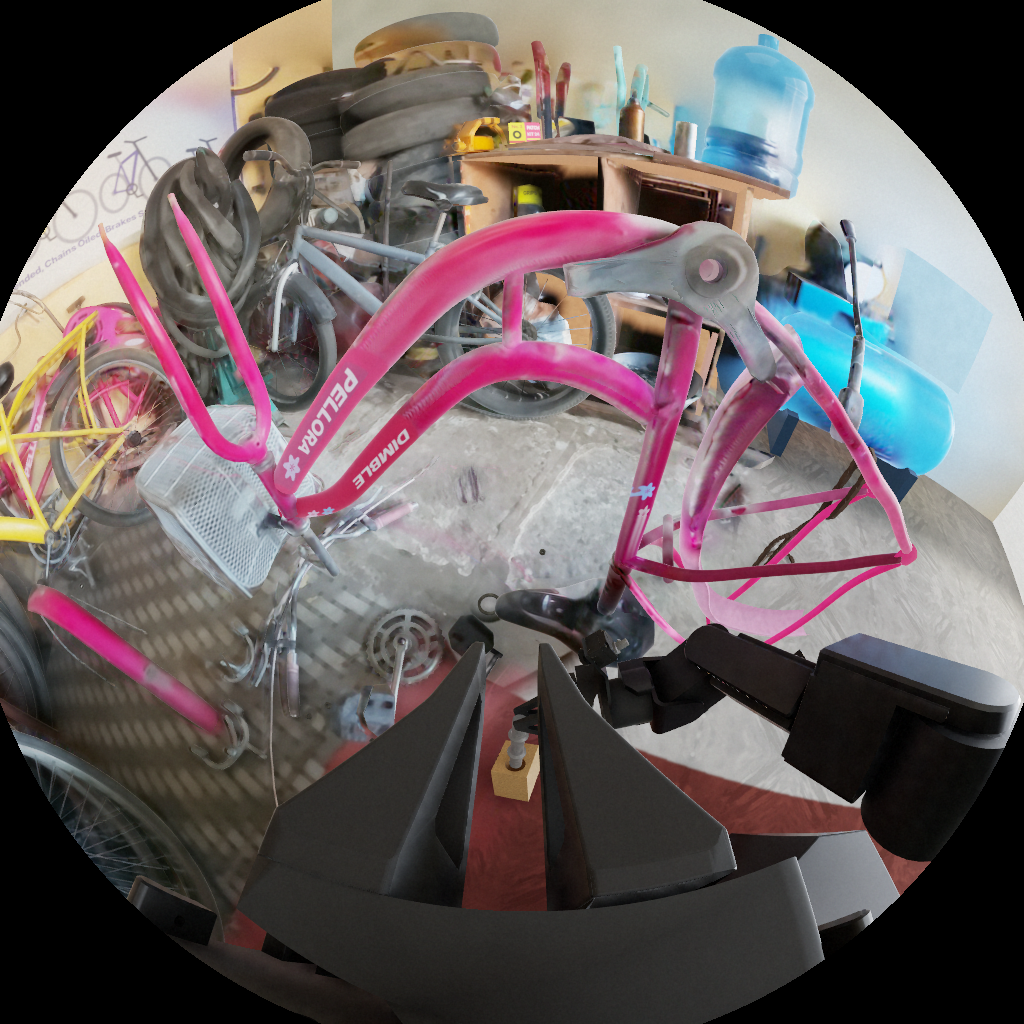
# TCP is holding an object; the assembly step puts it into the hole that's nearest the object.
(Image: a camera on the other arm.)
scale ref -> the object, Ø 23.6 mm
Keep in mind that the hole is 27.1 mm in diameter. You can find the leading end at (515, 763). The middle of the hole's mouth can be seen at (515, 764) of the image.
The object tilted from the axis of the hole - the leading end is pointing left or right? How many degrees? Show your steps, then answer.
Leading end at (515, 763)
50 mm back along its center line: (517, 744)
If it were straight, that would be at (513, 738)
The difference has a component of 3.6 px right
At about 0.83 px/mm, that's 3.6 / 0.83 = 4.3 mm
Its tail end leans asin(4.3 / 50) = 5° that way, so its leading end points left
Final answer: 5 deg left

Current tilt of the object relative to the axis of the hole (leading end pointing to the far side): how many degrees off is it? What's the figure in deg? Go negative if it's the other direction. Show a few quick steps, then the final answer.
If it were straight, the object would be seen about 41° from end-on
It's seen about 29° from end-on
Its tail end leans 41 - 29 = 12° to the near side, so its leading end points to the far side
Final answer: 12

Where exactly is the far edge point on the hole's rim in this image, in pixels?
(514, 757)

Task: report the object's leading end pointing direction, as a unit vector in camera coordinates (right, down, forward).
[-0.04, 0.92, 0.39]

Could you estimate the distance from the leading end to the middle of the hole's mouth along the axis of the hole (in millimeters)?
5.7

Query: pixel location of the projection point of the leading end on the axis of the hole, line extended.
(515, 761)

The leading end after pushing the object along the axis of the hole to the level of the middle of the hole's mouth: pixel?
(515, 766)
